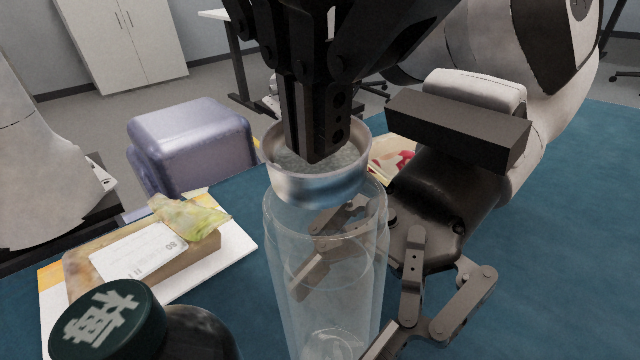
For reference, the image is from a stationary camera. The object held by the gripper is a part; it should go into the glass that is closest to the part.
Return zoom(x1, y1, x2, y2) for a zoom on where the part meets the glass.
zoom(200, 130, 410, 340)
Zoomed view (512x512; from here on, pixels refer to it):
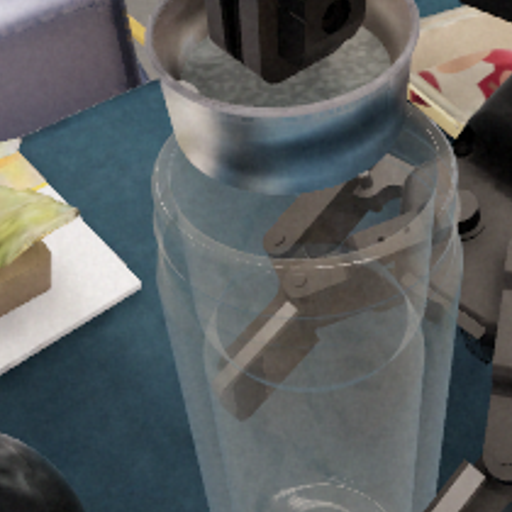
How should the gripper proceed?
Tilt the part's tail end 8 degrees away from the camera, pivoting on its leading end. Move the part 2.3 mm right and 7.7 mm towards the camera. Then slide it straight in.
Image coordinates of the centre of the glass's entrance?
(303, 159)
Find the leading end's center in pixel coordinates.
(288, 106)
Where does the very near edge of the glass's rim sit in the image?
(310, 258)
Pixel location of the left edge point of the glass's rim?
(169, 167)
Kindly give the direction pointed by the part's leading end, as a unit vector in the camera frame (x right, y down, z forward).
[0.06, 0.72, 0.69]
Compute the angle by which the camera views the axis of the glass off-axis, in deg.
51 degrees
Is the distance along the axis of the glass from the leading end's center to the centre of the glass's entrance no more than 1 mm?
No
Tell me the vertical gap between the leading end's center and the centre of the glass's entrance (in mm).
7.8 mm
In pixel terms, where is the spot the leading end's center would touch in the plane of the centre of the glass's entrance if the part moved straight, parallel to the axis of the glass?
(290, 137)
